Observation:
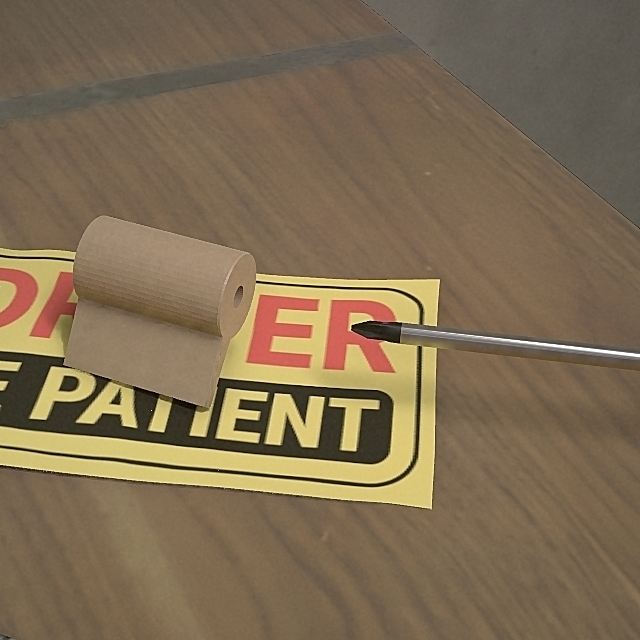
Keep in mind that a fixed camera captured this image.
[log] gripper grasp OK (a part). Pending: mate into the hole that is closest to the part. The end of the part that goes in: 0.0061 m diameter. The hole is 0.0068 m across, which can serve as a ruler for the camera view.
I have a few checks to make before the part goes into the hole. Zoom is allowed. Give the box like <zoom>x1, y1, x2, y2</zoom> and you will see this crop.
<zoom>150, 150, 470, 470</zoom>
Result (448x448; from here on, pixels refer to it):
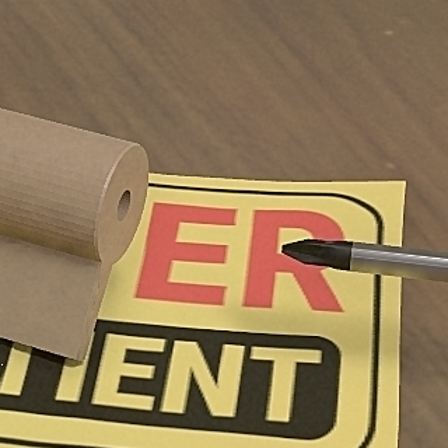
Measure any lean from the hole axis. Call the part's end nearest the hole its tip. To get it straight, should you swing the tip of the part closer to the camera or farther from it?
farther
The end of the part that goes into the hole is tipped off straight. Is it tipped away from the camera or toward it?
toward
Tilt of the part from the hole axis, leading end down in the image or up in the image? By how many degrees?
8.6 degrees down
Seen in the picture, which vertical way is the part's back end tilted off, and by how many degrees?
Up, 8.6°
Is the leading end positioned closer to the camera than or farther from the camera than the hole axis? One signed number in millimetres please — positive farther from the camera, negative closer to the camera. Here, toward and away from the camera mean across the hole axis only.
-0.3
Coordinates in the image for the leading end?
(281, 248)
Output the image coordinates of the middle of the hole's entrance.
(123, 205)
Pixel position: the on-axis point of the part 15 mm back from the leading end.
(356, 257)
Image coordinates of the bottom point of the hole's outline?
(119, 221)
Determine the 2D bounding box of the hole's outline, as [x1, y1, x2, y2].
[117, 189, 130, 221]
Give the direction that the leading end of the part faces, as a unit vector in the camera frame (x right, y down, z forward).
[-0.99, -0.11, 0.10]
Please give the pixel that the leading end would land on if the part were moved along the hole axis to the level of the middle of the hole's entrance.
(123, 205)
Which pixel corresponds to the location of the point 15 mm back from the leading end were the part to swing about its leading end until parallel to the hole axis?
(352, 267)
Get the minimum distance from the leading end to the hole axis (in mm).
0.3
